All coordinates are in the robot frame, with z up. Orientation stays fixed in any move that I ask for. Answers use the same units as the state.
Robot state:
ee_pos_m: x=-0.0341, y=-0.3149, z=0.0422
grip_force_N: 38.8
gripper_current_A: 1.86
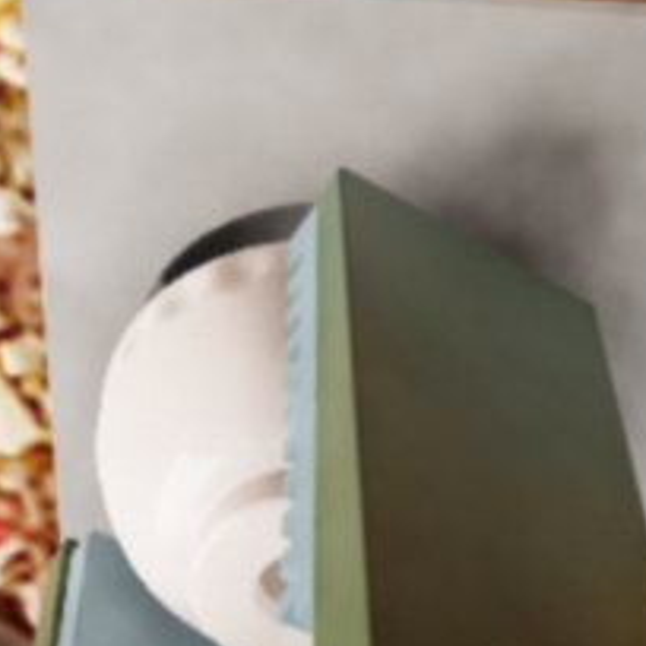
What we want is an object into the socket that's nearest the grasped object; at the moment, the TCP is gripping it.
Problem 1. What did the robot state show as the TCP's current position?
x=-0.0341, y=-0.3149, z=0.0422
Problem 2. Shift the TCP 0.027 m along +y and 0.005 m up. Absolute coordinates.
x=-0.0341, y=-0.2879, z=0.0472
